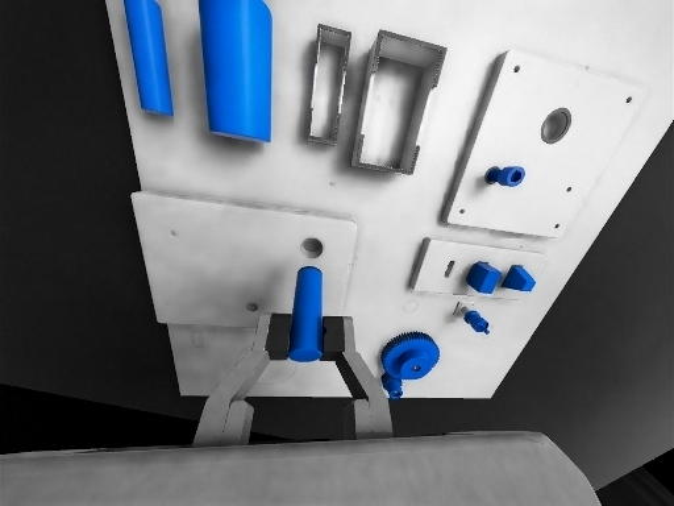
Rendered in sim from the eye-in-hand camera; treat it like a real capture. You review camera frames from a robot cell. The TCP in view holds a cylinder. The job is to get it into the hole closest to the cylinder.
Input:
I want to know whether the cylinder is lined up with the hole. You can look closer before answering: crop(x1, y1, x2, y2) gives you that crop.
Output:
crop(220, 200, 430, 410)
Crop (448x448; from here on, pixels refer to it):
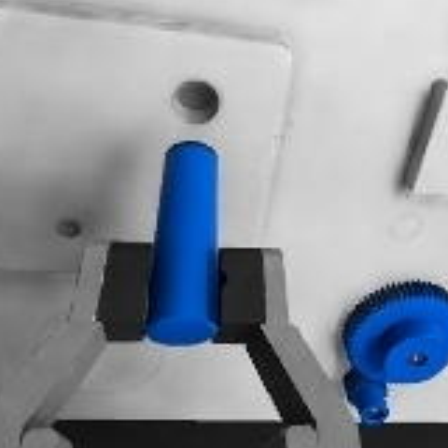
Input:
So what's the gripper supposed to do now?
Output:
Tilt the cylinder's back end 21° toward the camera, pivoting on its leading end. Move the cylinder 4.8 mm toward the camera. Then guide it straight in.
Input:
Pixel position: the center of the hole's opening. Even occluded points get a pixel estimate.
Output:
(195, 103)
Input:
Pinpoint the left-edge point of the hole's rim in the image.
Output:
(171, 101)
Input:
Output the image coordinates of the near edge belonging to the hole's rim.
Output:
(196, 80)
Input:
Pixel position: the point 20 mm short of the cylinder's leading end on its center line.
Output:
(187, 216)
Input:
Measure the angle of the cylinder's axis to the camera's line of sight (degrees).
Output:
50
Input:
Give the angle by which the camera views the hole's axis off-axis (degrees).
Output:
22
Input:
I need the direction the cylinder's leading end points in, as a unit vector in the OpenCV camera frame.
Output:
[-0.05, -0.69, 0.72]
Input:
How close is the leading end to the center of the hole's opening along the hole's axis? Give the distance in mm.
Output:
Can't tell exactly at this size: probably 21 to 38 mm. A closer look would help.
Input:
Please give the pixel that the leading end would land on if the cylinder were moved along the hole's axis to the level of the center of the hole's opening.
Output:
(194, 115)
